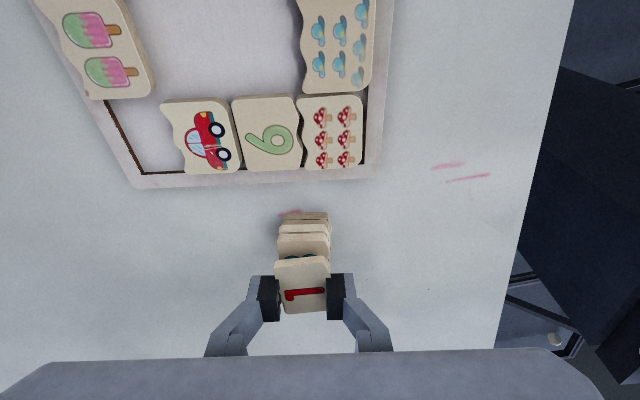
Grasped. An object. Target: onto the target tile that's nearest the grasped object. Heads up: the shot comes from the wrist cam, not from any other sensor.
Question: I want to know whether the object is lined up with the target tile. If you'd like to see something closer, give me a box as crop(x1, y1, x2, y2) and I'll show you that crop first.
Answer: crop(240, 230, 350, 340)
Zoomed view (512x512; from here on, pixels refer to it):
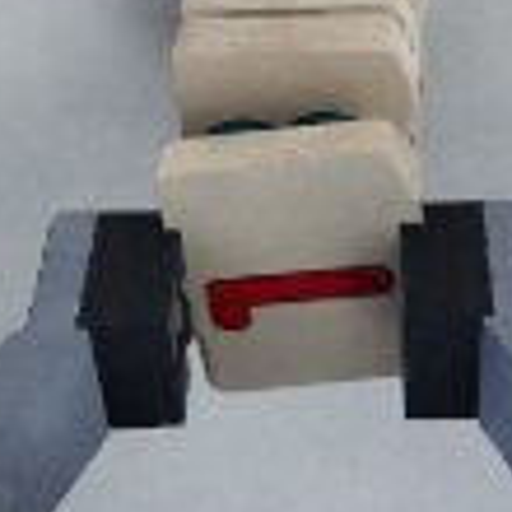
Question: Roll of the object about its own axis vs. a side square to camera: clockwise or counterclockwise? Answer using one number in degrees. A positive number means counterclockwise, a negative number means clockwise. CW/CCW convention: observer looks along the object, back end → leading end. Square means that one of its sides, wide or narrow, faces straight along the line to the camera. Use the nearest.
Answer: 10
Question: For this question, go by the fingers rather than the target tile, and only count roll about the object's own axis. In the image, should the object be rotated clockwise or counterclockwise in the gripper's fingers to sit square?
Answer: clockwise
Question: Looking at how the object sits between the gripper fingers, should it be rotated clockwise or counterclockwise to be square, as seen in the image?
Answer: Clockwise
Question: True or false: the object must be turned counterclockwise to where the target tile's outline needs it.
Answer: False
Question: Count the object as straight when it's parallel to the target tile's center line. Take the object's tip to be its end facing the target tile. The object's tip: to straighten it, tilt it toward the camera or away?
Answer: Toward, by 8°.
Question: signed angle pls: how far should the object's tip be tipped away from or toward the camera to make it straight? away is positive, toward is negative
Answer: -8°
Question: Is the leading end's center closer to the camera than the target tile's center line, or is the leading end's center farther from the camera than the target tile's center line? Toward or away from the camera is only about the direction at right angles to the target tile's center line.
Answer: Farther
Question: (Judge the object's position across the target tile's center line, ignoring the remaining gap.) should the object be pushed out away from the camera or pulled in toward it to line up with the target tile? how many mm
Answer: pulled in toward the camera, 4 mm
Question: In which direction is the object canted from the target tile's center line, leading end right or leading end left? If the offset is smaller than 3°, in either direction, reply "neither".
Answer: neither
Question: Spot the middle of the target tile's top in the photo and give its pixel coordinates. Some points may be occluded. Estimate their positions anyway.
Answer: (301, 155)
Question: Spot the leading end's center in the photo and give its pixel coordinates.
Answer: (306, 242)
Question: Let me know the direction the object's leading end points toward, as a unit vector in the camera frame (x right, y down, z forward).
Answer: [-0.02, -0.50, 0.86]
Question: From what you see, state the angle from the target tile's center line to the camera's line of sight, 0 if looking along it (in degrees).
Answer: 51°
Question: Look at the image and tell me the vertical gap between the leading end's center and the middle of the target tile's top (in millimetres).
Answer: 10 mm
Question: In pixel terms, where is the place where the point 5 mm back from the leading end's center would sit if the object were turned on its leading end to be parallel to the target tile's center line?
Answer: (305, 279)
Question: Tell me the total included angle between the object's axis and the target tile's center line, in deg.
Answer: 8°
